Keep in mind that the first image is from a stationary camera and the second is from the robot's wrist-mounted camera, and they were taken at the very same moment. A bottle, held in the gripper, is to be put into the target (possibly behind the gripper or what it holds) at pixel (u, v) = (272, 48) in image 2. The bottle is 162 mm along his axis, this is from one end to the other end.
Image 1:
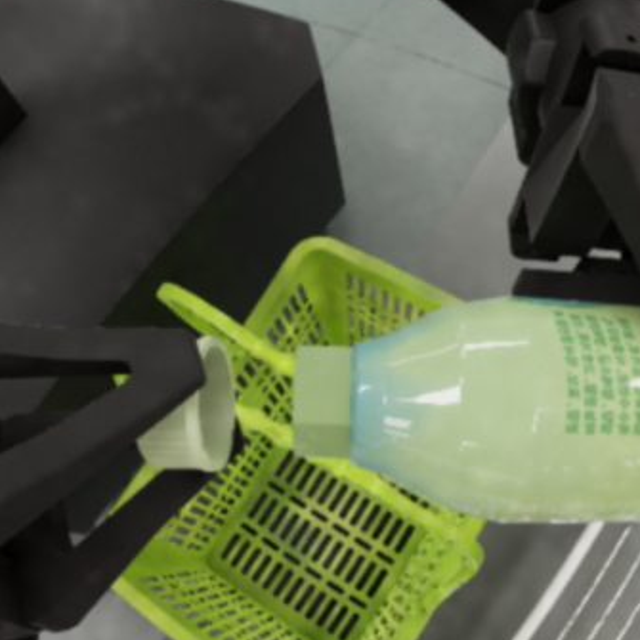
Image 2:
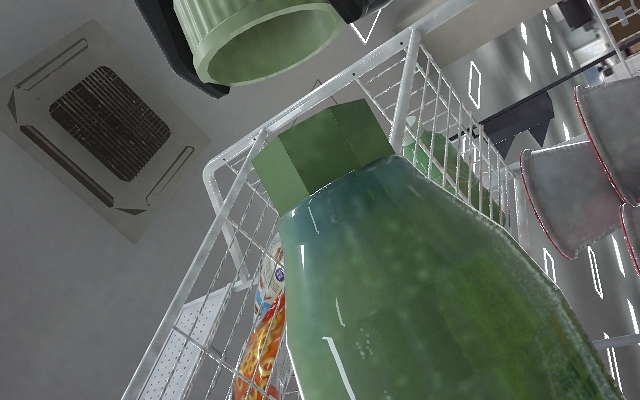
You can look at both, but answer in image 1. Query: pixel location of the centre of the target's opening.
[216, 403]
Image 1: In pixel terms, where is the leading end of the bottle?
[297, 402]
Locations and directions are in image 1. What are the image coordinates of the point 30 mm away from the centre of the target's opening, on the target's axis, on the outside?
[342, 401]
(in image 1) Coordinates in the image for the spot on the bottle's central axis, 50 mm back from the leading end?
[509, 409]
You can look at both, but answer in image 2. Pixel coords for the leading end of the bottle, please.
[309, 134]
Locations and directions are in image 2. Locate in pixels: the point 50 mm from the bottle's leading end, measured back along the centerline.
[434, 358]
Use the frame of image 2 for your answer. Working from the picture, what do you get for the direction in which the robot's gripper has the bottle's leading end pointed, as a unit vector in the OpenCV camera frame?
[-0.48, -0.87, 0.10]
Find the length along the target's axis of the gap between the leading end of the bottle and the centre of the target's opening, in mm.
19 mm
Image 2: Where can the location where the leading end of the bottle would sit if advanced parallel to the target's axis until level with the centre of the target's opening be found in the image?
[272, 48]
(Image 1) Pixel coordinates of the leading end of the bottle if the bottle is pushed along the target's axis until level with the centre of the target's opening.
[216, 403]
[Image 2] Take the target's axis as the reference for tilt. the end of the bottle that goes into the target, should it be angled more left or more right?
right
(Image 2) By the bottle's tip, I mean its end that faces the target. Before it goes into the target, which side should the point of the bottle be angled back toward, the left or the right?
It should be angled back toward the right.
